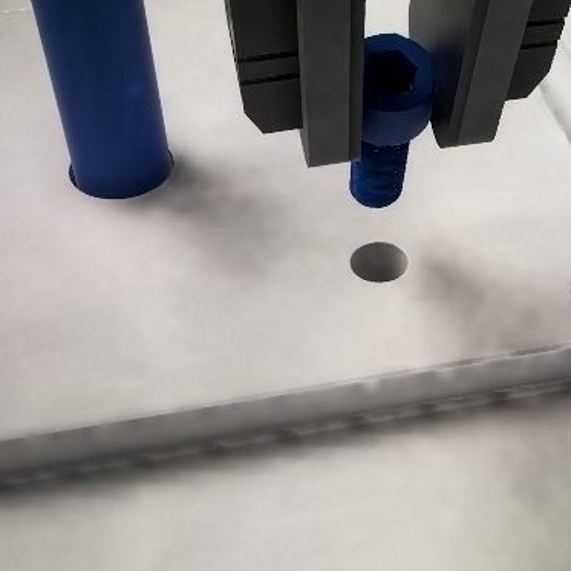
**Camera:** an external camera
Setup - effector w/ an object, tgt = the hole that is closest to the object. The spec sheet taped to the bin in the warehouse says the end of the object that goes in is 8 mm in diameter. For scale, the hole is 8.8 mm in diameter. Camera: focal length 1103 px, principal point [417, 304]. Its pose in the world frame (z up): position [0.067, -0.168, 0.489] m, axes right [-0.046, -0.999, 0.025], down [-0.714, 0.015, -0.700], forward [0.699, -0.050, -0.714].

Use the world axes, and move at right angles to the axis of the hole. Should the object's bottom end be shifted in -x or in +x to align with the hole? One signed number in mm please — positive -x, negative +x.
+4.3
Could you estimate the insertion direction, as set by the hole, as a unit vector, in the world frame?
[0.00, 0.00, -1.00]
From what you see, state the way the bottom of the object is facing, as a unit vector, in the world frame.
[0.33, 0.06, -0.94]
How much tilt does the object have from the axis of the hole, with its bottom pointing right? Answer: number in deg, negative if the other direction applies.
-3.6
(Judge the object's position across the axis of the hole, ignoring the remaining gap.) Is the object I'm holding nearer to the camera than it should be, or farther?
It's farther than it should be.
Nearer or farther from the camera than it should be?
farther
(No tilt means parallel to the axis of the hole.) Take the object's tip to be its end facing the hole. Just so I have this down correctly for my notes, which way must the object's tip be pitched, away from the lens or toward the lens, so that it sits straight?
Toward
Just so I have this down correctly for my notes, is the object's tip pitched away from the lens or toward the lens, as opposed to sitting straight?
Away
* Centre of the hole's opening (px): [379, 261]
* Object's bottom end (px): [376, 185]
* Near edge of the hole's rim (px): [379, 281]
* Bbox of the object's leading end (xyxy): [349, 163, 402, 209]
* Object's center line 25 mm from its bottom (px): [387, 86]
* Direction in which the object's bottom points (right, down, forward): [-0.10, 0.42, 0.90]
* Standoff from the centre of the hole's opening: 11.7 mm
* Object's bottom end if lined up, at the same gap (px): [379, 204]
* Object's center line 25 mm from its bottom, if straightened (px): [375, 41]
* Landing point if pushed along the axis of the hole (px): [376, 243]
